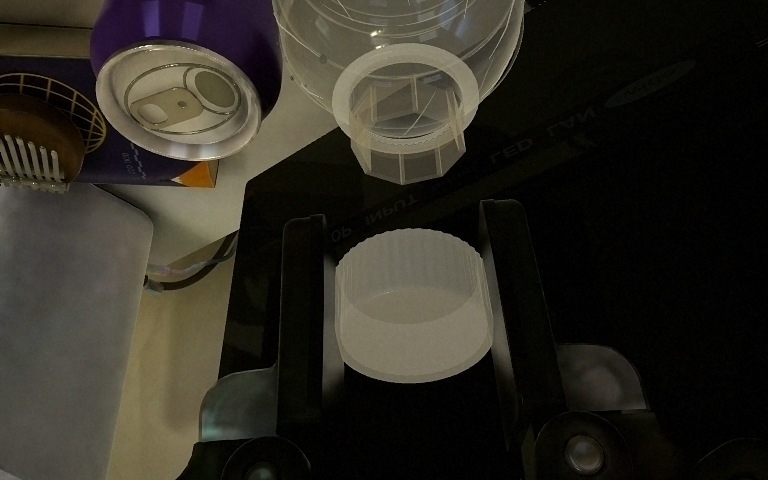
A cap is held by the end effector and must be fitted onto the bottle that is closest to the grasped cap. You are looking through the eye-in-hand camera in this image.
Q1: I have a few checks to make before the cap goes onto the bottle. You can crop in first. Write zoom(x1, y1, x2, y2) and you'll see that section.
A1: zoom(260, 20, 640, 400)
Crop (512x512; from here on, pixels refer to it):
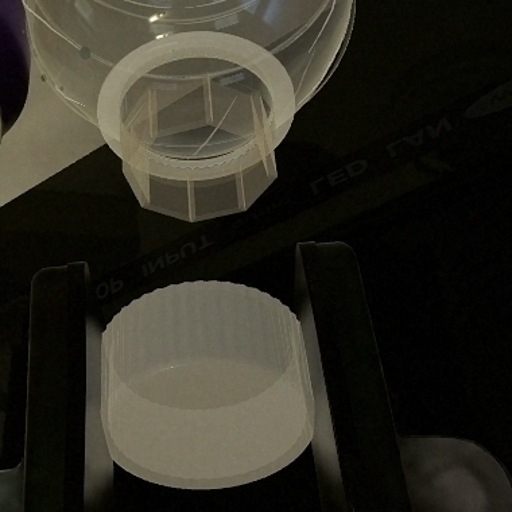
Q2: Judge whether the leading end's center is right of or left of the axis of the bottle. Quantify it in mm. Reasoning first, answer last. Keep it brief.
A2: Leading end at [202, 354], bottle at [201, 174]
Gap along the axis ≈ 28.7 mm
Pushed straight on, it lands at [192, 196]
Its miss has a component of 10.2 px left
Scale that way ≈ 6.4 px/mm
Offset = 10.2 / 6.4 = 1.6 mm
So: 1.6 mm left
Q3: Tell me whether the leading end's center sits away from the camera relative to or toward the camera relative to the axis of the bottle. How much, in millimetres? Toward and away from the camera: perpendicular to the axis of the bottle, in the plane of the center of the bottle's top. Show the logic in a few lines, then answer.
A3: Leading end at [202, 354], bottle at [201, 174]
Gap along the axis ≈ 28.7 mm
Pushed straight on, it lands at [192, 196]
Its miss has a component of 21.4 px away from the camera
Scale that way ≈ 4.19 px/mm
Offset = 21.4 / 4.19 = 5.1 mm
So: 5.1 mm away
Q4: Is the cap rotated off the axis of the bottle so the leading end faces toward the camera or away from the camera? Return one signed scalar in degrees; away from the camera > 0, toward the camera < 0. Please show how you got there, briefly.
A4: Leading end at [202, 354]
10 mm back along its center line: [206, 411]
If it were straight, that would be at [206, 419]
The difference has a component of 6.6 px toward the camera
At about 3.2 px/mm, that's 6.6 / 3.2 = 2.1 mm
Its rear end leans asin(2.1 / 10) = 12° that way, so its leading end points away from the camera
So: 12
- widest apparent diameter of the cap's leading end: 208 px
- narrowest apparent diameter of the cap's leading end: 137 px
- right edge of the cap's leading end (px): [306, 346]
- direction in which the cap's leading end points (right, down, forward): [-0.02, -0.71, 0.71]
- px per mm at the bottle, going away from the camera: 4.3
